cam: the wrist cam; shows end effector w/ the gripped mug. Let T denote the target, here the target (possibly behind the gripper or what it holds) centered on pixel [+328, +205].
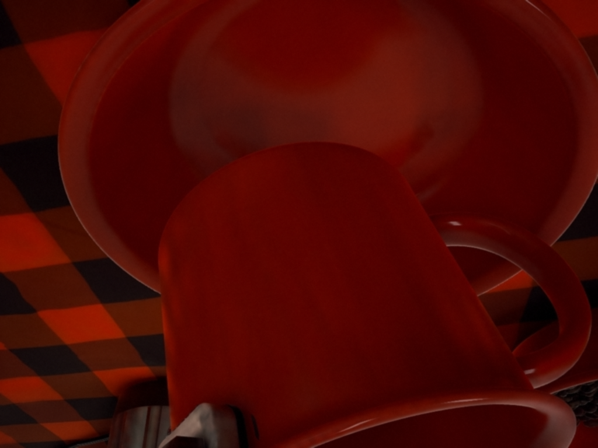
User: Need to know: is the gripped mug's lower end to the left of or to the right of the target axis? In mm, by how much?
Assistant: left, 12.5 mm

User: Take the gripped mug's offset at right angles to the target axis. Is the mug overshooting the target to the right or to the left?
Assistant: left

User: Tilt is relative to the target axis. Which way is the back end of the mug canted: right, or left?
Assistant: It's canted right.

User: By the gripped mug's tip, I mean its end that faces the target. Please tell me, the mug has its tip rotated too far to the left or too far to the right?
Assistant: Too far to the left.

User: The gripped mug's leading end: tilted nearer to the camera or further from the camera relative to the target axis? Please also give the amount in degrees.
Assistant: further, 3 deg

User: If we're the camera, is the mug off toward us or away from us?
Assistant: away from us
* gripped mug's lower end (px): (288, 238)
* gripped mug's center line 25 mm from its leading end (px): (310, 303)
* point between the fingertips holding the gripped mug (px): (212, 428)
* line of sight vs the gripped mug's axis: 50 deg
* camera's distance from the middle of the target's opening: 18.3 cm
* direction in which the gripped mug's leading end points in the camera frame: [-0.25, -0.71, 0.66]
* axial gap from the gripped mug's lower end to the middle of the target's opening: 10.9 mm
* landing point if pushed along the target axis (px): (289, 211)
